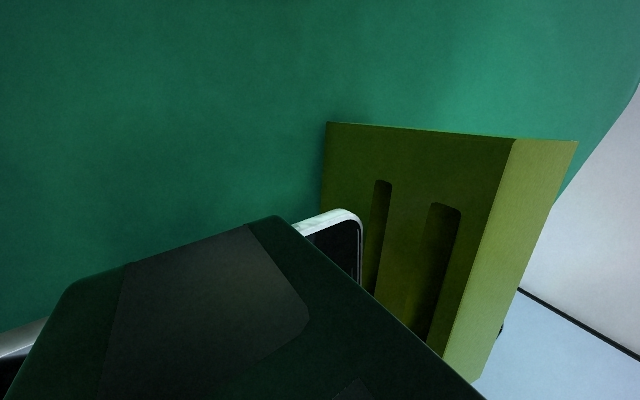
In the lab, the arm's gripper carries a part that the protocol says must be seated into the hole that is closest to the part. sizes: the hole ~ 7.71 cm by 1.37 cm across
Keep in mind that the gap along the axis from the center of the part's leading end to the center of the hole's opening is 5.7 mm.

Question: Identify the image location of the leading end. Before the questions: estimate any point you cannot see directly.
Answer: x=357, y=264
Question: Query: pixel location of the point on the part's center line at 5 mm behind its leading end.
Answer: x=350, y=268
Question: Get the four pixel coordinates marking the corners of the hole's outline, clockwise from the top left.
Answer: x=374, y=177, x=393, y=184, x=370, y=315, x=357, y=299
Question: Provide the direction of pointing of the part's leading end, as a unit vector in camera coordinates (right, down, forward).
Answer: [0.83, -0.27, 0.48]
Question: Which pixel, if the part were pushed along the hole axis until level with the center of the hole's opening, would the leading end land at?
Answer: x=365, y=262
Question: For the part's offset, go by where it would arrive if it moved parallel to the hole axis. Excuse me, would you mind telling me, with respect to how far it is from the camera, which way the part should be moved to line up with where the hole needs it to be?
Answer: Nearer the camera
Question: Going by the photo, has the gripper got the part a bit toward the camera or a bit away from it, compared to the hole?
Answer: A bit away from the camera, 10 mm.
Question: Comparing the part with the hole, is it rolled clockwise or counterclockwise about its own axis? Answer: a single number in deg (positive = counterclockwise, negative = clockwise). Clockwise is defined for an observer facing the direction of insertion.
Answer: -1
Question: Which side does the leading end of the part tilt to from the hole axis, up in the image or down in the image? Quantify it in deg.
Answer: 12° up
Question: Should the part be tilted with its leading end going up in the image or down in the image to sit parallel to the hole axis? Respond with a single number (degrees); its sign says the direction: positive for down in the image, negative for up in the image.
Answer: 12
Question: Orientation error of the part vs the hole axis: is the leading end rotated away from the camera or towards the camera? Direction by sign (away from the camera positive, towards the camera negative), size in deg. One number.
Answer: 1
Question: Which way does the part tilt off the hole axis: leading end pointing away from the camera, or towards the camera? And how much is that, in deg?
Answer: 1° away
